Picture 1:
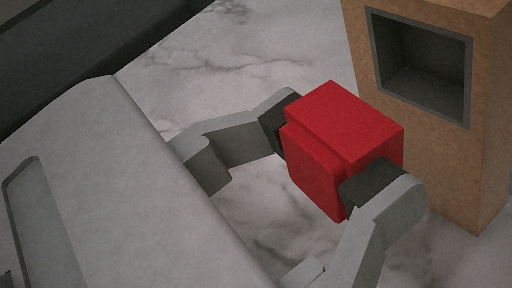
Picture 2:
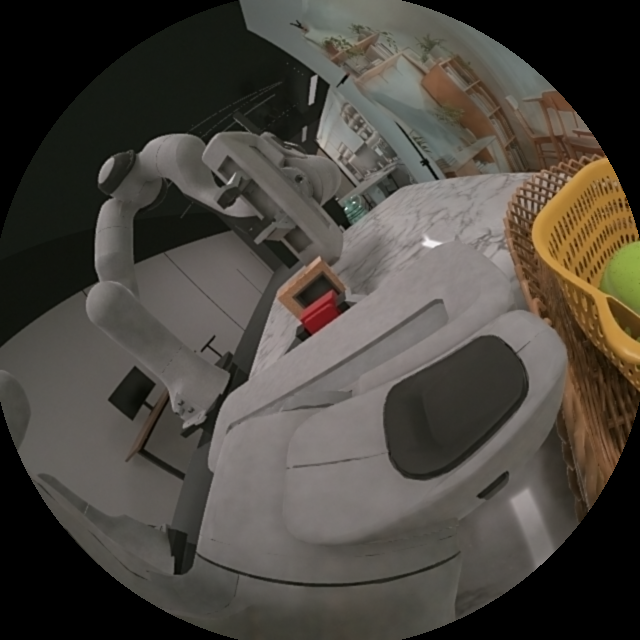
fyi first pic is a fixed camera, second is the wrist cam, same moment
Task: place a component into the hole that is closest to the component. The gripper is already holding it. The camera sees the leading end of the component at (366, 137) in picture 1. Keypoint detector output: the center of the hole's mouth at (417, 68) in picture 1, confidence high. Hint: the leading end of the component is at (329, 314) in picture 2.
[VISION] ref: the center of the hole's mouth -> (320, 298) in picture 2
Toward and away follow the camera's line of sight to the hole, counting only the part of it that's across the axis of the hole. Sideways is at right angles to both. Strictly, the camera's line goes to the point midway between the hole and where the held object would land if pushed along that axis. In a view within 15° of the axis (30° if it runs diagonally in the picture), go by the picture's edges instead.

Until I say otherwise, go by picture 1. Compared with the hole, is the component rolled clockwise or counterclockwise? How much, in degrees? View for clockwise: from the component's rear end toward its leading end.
clockwise, 2°

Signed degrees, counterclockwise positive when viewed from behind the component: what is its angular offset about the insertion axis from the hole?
-2

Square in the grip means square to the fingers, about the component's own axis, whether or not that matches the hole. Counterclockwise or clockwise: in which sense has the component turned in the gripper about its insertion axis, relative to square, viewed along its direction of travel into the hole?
Clockwise

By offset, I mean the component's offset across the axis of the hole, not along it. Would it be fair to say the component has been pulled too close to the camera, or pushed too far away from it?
pushed

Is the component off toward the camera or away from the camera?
away from the camera

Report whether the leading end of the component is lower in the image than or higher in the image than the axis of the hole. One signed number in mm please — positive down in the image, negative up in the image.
5
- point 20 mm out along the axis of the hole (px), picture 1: (378, 104)
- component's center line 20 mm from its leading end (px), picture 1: (318, 170)
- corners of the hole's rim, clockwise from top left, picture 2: (295, 297), (322, 273), (345, 299), (318, 321)
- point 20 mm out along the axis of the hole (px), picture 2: (322, 306)
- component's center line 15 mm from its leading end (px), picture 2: (328, 322)
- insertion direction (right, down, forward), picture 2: [-0.06, -0.44, 0.89]
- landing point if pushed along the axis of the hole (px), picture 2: (326, 301)
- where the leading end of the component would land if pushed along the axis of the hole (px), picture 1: (423, 83)

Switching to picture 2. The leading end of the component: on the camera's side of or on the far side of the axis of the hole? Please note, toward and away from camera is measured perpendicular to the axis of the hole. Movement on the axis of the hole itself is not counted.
far side

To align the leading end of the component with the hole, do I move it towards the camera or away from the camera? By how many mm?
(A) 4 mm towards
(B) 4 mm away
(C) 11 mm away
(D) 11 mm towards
A
